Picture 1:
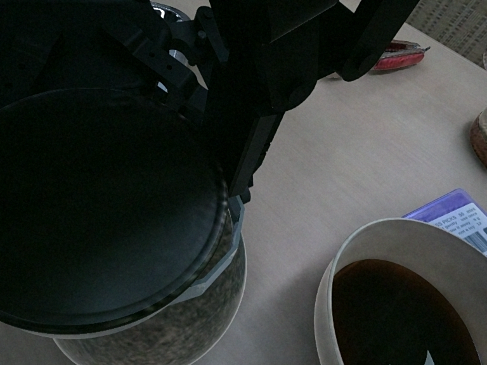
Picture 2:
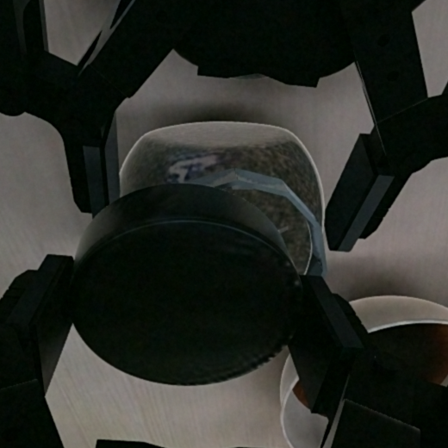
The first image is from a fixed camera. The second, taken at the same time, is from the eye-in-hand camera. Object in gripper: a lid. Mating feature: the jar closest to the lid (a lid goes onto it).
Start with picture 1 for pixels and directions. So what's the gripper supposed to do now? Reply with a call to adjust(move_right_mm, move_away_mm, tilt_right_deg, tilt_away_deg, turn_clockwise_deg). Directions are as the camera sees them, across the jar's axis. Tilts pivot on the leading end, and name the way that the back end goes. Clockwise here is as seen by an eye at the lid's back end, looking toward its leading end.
adjust(17.0, 3.9, -3, 9, 0)
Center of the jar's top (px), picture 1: (158, 205)
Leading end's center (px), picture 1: (102, 212)
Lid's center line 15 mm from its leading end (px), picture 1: (97, 191)
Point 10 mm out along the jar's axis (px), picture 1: (158, 189)
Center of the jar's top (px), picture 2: (234, 272)
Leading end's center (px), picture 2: (181, 280)
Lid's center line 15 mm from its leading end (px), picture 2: (180, 313)
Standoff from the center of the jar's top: 7.8 mm
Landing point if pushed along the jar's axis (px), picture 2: (182, 269)
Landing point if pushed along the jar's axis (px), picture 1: (106, 224)

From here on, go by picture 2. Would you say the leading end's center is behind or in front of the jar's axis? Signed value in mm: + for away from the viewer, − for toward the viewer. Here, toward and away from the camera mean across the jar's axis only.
-2.5
